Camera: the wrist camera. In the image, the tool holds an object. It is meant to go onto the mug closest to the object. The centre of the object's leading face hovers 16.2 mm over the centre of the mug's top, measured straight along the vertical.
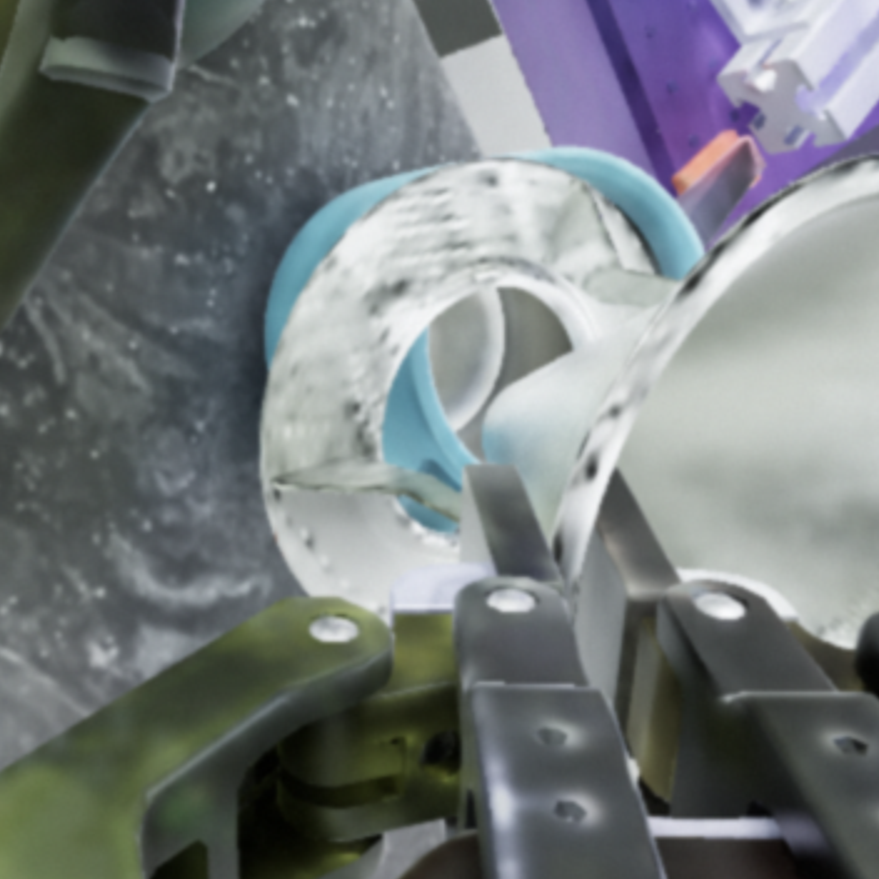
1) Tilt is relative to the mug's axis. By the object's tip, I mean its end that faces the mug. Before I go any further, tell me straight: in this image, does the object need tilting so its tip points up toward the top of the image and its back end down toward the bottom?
No
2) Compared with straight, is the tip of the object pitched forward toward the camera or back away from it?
The tip is pitched forward toward the camera.
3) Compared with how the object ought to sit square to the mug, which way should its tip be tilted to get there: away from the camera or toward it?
Away from the camera
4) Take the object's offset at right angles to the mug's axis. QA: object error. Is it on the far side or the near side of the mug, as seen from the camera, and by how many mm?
Near side, 34 mm
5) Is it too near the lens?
Yes
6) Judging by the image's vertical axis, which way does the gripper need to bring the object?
Up
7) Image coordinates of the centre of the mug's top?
(577, 334)
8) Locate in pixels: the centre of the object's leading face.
(480, 411)
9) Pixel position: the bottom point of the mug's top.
(568, 522)
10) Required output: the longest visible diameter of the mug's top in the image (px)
374 px
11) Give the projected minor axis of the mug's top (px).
306 px
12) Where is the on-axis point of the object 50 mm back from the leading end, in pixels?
(673, 488)
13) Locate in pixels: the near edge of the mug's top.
(413, 325)
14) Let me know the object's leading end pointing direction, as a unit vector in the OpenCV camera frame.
[-0.50, -0.23, 0.84]
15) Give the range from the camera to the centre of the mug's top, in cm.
27.4 cm
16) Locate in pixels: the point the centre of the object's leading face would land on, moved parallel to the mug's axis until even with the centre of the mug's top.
(437, 407)
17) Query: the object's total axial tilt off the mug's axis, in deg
13°
